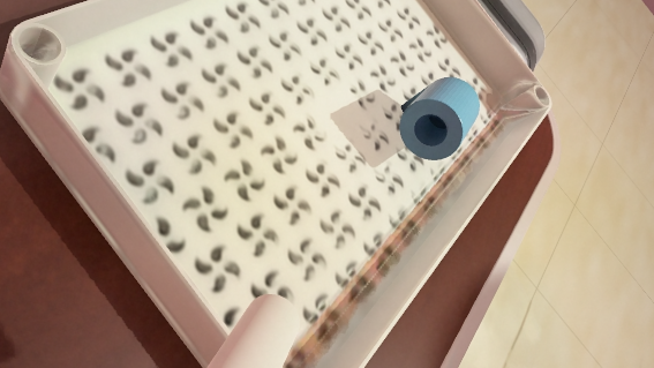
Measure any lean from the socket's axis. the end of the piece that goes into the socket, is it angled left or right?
left

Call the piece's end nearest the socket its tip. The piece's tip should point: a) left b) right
b

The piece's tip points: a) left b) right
a

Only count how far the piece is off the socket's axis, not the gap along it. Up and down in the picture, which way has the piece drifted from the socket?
Up

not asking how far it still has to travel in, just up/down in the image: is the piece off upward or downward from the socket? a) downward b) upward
b

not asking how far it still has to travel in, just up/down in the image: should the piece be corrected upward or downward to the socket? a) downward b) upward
a

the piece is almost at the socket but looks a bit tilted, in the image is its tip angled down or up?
its tip is angled down.

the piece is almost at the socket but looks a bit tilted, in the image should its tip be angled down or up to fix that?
its tip should be angled up.
